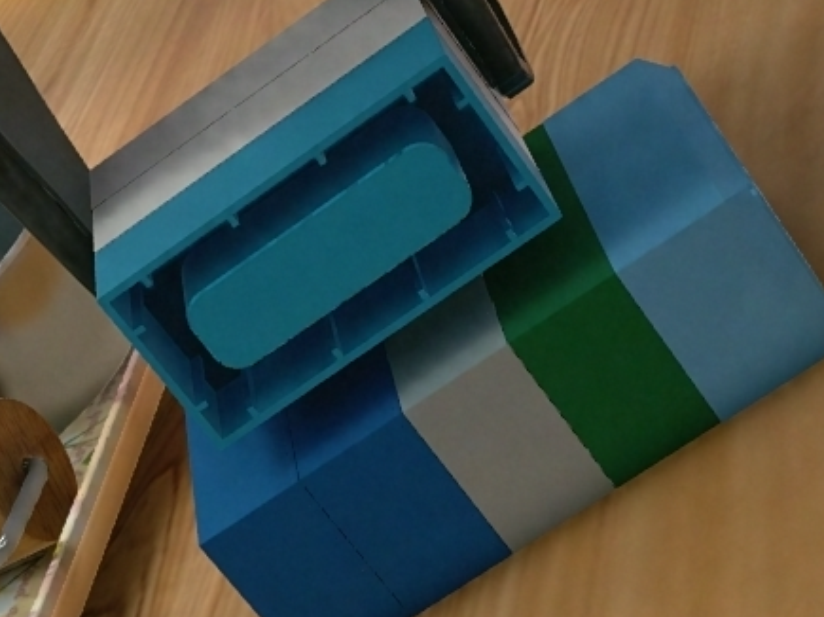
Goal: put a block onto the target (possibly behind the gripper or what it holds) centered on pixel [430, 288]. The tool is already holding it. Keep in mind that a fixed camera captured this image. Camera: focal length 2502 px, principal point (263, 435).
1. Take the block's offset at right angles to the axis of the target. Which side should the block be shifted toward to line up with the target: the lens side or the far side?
the lens side
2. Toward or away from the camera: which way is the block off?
Away from the camera
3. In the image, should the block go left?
No
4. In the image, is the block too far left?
Yes
